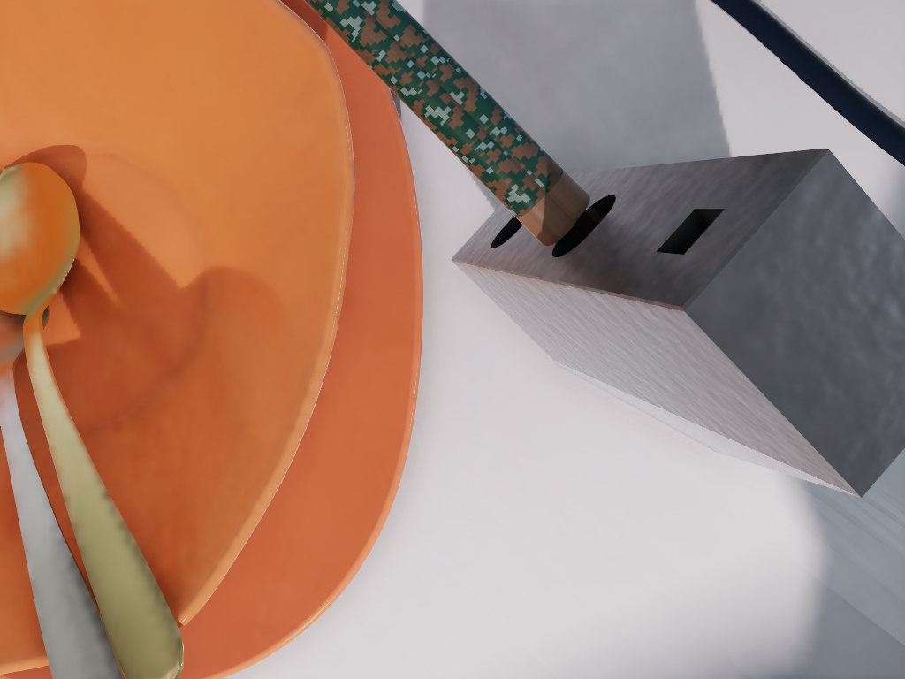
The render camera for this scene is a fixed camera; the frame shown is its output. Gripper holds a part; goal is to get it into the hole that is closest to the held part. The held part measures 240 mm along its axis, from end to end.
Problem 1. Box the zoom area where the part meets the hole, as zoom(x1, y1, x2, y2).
zoom(460, 50, 720, 310)
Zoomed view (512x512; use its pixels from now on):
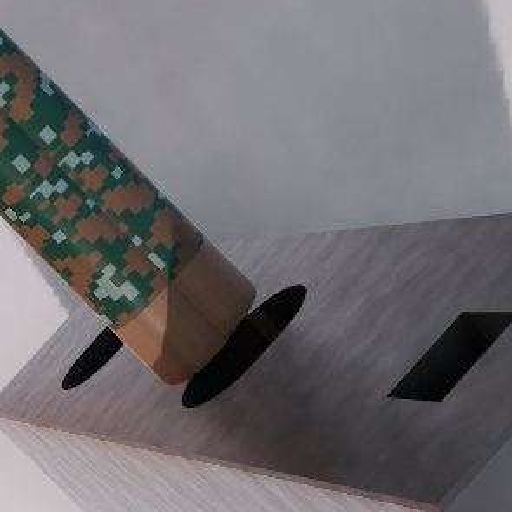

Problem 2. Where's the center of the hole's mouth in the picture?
(243, 345)

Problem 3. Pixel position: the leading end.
(214, 339)

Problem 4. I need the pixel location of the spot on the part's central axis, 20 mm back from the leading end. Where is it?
(77, 200)

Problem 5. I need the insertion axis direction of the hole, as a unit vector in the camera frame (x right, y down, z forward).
[0.70, 0.66, 0.26]

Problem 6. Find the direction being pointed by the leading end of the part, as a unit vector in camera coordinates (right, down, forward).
[0.71, 0.66, 0.25]

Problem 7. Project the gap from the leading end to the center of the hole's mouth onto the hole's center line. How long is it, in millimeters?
1.6 mm

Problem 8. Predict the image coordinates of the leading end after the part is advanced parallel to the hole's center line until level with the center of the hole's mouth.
(224, 350)

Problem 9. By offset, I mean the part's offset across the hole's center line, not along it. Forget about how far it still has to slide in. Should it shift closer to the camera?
Yes

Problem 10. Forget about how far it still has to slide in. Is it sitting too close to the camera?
No

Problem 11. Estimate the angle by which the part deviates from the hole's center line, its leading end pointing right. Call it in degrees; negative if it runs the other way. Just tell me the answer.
1

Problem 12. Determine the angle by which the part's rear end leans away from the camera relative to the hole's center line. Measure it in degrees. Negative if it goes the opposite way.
1
